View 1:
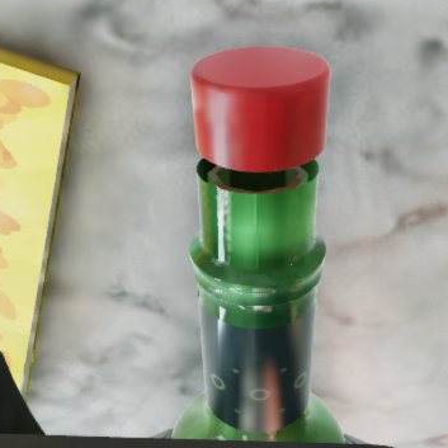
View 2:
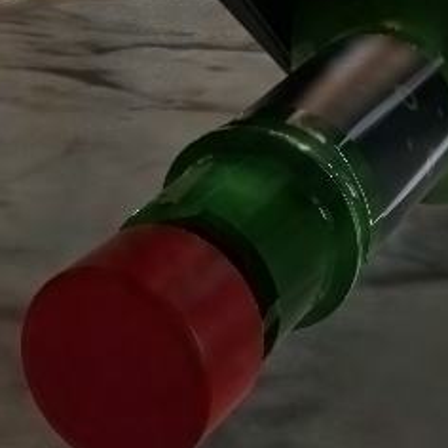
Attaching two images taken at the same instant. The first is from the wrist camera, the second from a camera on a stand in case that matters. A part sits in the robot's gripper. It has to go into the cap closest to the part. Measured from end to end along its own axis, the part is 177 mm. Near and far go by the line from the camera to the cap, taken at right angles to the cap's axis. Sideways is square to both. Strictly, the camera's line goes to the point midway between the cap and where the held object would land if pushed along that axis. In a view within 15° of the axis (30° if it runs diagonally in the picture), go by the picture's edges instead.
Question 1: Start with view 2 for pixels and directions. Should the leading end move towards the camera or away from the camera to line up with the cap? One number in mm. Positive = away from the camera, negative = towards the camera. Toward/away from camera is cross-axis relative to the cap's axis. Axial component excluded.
2.0

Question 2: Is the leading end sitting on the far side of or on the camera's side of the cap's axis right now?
Camera's side

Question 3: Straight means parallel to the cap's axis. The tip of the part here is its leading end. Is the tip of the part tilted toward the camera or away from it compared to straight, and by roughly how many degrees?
Away from the camera, 4°

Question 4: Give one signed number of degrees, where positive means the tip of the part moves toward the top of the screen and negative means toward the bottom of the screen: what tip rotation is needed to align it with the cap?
2

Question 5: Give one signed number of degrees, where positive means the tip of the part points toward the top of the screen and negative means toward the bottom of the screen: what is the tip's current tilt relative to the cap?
-2
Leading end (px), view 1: (257, 166)
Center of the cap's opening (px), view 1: (260, 141)
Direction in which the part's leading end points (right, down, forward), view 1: [-0.02, -0.85, -0.52]
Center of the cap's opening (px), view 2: (170, 321)
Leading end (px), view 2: (191, 292)
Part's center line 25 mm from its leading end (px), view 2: (282, 206)
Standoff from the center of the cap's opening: 3.9 mm
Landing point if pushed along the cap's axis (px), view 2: (175, 305)
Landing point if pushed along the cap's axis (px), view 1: (257, 146)

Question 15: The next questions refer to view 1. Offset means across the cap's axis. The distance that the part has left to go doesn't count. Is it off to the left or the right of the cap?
left

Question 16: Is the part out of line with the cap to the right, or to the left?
left
